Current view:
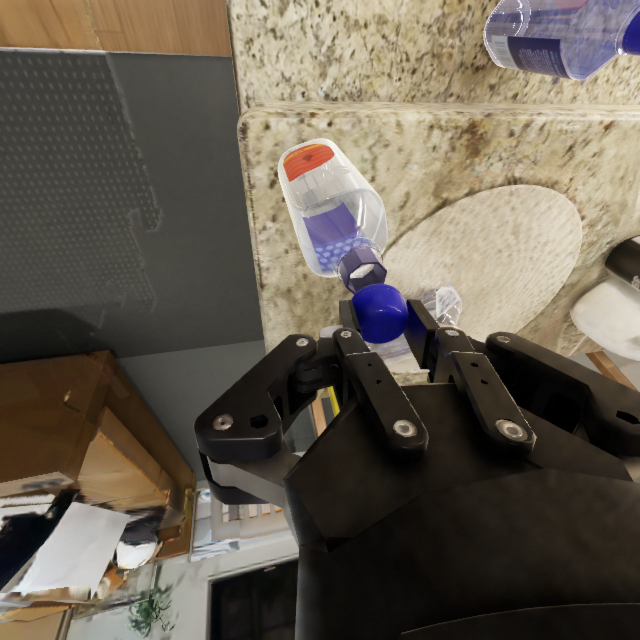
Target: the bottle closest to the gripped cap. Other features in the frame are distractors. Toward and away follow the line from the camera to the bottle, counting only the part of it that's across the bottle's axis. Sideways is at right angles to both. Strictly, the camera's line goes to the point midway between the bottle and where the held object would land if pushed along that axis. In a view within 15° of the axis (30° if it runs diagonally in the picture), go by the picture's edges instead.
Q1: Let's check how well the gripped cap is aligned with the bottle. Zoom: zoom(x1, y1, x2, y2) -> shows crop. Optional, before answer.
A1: zoom(330, 240, 440, 350)
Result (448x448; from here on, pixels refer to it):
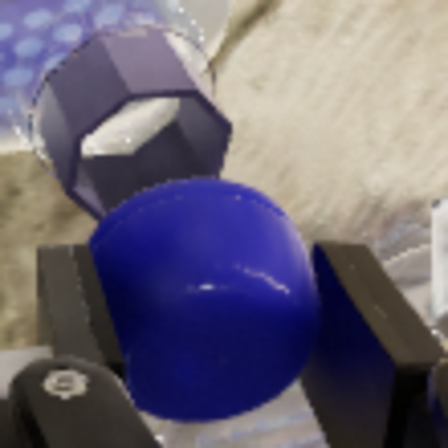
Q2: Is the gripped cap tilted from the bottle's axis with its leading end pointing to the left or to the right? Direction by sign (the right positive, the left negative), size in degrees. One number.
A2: 10
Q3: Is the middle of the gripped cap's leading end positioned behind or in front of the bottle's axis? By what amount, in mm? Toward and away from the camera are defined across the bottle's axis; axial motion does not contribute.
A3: 5.1 mm behind
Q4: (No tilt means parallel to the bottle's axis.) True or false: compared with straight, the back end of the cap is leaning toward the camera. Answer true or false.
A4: true
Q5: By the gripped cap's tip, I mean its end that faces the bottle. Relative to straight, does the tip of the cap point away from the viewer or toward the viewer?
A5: away
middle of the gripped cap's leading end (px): (187, 258)
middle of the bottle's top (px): (148, 161)
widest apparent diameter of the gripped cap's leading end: 221 px
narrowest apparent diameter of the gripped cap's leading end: 158 px
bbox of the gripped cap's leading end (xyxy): [78, 172, 296, 334]
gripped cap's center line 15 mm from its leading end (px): (203, 333)
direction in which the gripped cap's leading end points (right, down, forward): [-0.01, -0.71, 0.71]
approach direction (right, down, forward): [-0.21, -0.69, 0.69]
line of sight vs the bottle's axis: 43°
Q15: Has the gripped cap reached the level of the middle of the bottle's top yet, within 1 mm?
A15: no
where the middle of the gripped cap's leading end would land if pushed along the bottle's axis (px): (150, 188)
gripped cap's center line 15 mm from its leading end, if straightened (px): (224, 331)
